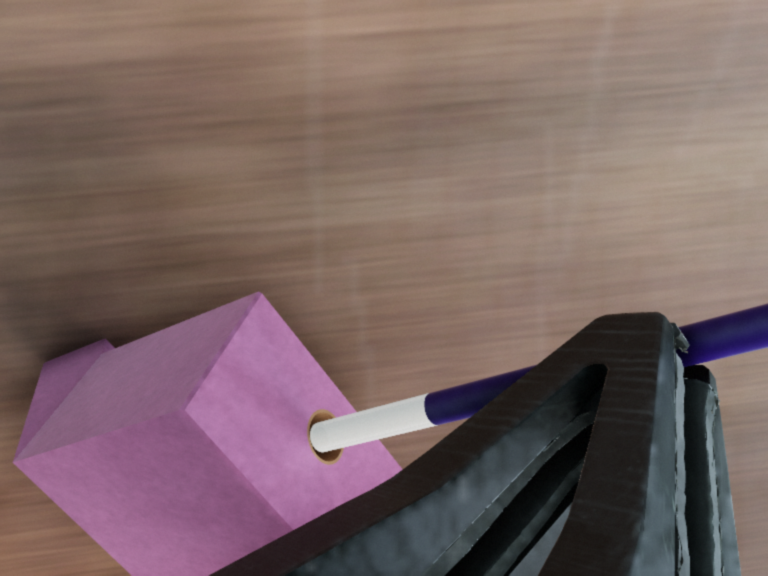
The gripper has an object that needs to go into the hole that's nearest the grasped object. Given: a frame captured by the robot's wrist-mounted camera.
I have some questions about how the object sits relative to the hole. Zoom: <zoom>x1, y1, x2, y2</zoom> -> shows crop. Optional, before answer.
<zoom>270, 350, 450, 530</zoom>
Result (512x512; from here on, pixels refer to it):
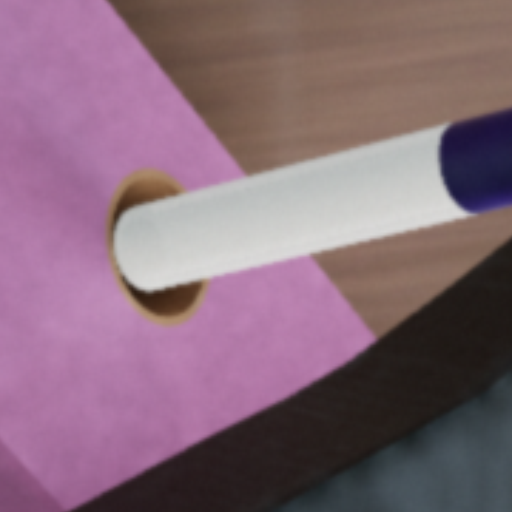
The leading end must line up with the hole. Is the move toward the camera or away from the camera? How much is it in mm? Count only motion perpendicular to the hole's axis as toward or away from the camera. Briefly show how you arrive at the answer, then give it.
Leading end at (144, 248), hole at (159, 246)
Gap along the axis ≈ 0.9 mm
Pushed straight in, it lands at (133, 251)
Its miss has a component of 26.0 px toward the camera
Scale that way ≈ 10.08 px/mm
Offset = 26.0 / 10.08 = 2.6 mm
Answer: away, 2.6 mm
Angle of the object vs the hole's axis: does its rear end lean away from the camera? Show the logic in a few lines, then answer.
If it were straight, the object would be seen about 50° from end-on
It's seen about 47° from end-on
Its rear end leans 50 - 47 = 3° toward the camera, so its leading end points away from the camera
Answer: no
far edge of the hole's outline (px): (202, 235)
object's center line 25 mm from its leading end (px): (454, 170)
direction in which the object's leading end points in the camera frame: [-0.76, 0.28, 0.59]
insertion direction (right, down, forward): [-0.79, 0.28, 0.55]
